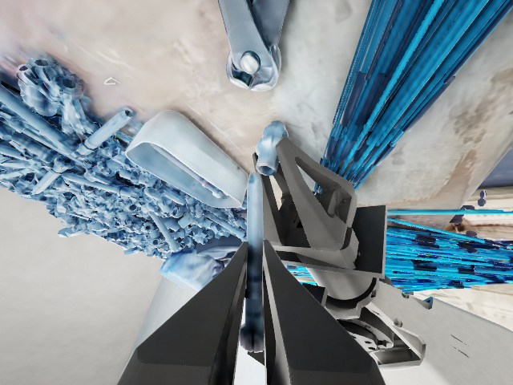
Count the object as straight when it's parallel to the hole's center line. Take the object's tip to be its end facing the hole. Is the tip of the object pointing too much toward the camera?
Yes

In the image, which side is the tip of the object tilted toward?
Left

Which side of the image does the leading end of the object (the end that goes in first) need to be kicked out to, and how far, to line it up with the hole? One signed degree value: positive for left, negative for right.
-15°

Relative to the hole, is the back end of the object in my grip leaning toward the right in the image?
Yes

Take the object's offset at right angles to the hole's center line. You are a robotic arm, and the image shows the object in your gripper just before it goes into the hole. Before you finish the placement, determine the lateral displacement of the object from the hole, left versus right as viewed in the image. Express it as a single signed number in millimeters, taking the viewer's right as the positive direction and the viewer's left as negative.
-7.0 mm

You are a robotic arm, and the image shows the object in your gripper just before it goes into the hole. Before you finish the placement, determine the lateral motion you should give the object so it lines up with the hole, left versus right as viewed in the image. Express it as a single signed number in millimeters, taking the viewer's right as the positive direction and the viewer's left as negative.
+7.0 mm
